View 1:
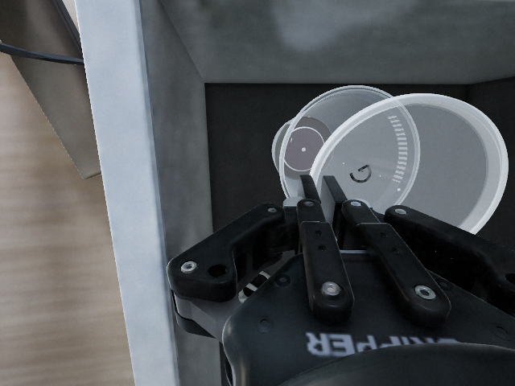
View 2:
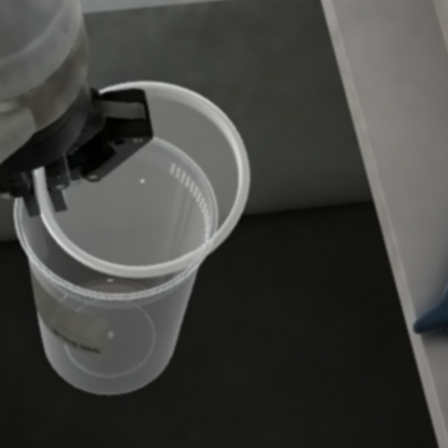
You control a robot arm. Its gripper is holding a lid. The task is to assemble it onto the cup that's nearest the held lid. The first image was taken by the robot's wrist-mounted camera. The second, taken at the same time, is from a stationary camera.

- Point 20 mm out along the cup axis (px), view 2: (117, 191)
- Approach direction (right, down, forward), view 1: [-0.11, -0.24, 0.97]
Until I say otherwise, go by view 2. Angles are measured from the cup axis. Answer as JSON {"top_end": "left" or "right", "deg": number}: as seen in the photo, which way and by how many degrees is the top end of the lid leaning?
{"top_end": "left", "deg": 6}
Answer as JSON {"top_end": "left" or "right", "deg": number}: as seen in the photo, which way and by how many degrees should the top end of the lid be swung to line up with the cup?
{"top_end": "right", "deg": 6}
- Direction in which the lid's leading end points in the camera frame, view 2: [0.08, 0.42, 0.91]
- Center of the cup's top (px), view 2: (116, 211)
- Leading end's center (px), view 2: (142, 181)
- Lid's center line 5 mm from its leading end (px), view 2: (141, 177)
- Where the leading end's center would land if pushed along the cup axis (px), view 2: (139, 225)
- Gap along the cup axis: 43.5 mm
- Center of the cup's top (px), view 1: (351, 163)
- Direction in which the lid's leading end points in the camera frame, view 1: [0.03, -0.40, 0.92]
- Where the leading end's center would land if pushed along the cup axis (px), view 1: (364, 176)
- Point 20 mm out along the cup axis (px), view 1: (364, 167)
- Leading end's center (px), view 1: (398, 188)
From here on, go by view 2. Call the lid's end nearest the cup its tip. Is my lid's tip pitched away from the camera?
Yes.
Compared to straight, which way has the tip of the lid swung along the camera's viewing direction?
Away from the camera
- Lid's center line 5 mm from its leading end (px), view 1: (402, 191)
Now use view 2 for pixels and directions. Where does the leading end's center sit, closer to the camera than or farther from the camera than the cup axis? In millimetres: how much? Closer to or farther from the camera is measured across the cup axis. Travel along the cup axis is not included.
Closer, 8.5 mm
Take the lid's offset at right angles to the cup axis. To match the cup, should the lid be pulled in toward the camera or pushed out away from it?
Pushed out
